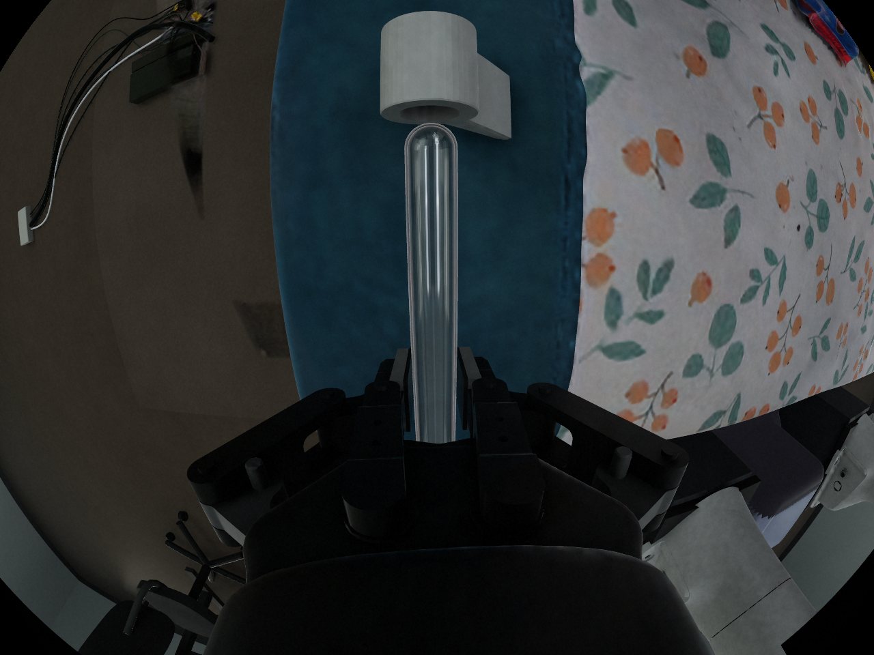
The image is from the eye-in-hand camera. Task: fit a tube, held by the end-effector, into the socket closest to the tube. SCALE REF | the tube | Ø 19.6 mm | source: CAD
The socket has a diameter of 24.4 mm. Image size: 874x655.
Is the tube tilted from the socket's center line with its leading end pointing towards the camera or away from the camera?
Towards
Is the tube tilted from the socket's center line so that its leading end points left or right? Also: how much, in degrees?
0°
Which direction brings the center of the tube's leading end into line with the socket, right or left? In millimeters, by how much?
Left, 0.4 mm
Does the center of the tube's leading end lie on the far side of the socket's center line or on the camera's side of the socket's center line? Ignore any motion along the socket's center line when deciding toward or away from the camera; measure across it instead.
Camera's side
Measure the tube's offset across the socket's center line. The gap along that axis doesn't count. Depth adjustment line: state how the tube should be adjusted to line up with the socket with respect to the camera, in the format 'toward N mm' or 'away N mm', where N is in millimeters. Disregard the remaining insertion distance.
away 8.0 mm
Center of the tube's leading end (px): [430, 123]
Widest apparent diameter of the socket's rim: 62 px
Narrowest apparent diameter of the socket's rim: 16 px
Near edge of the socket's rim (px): [429, 105]
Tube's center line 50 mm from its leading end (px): [432, 251]
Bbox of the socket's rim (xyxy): [398, 105, 460, 121]
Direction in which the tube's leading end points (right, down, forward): [-0.01, -0.92, -0.38]
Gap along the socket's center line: 6.1 mm
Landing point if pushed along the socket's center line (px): [430, 108]
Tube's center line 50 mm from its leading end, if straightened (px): [432, 252]
